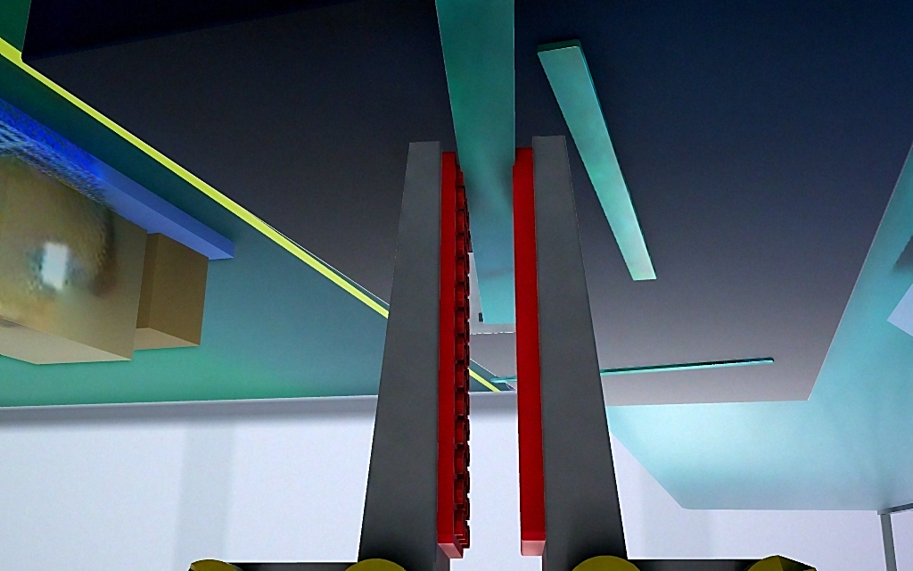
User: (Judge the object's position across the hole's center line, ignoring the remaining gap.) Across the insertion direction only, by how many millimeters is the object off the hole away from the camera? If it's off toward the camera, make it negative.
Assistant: -4.4 mm

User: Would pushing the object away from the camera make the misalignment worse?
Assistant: No

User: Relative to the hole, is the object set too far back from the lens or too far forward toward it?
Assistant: Too far forward toward the lens, 4.4 mm.

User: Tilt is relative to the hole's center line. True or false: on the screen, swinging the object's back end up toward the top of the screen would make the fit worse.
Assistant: True

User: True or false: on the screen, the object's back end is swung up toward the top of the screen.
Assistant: True

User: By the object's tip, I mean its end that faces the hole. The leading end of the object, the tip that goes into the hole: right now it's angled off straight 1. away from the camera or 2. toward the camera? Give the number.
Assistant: 1

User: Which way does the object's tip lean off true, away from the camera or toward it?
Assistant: Away

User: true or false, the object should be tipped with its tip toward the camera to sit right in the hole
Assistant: true
